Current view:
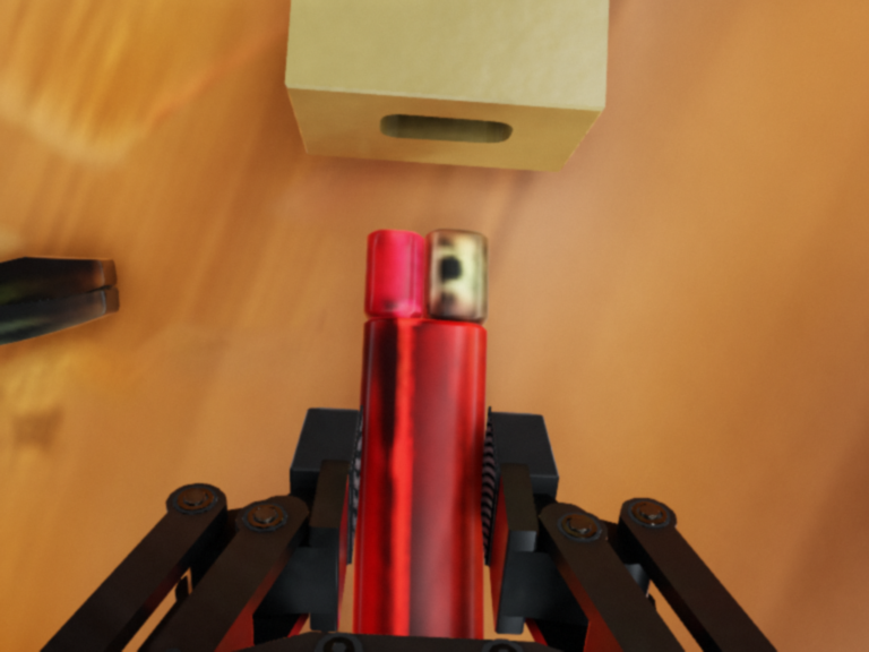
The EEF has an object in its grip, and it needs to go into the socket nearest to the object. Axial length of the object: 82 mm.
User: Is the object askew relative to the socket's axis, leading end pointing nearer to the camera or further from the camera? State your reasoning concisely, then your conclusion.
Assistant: Leading end at (428, 232)
50 mm back along its center line: (418, 527)
If it were straight, that would be at (411, 525)
The difference has a component of 2.7 px nearer to the camera
At about 0.78 px/mm, that's 2.7 / 0.78 = 3.5 mm
Its back end leans asin(3.5 / 50) = 4° that way, so its leading end points further from the camera
Answer: further
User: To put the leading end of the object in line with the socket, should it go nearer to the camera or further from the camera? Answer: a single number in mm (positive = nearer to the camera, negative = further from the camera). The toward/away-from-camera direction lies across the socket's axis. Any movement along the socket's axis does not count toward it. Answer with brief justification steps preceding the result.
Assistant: Leading end at (428, 232), socket at (445, 129)
Gap along the axis ≈ 17.8 mm
Pushed straight in, it lands at (433, 133)
Its miss has a component of 4.0 px further from the camera
Scale that way ≈ 1.91 px/mm
Offset = 4.0 / 1.91 = 2.1 mm
Answer: +2.1
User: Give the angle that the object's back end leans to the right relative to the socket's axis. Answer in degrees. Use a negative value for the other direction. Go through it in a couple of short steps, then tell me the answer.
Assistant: Leading end at (428, 232)
50 mm back along its center line: (418, 527)
If it were straight, that would be at (411, 525)
The difference has a component of 6.9 px to the right
At about 6.04 px/mm, that's 6.9 / 6.04 = 1.1 mm
Its back end leans asin(1.1 / 50) = 1° that way, so its leading end points to the left
Answer: +1
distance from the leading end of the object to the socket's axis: 2.9 mm
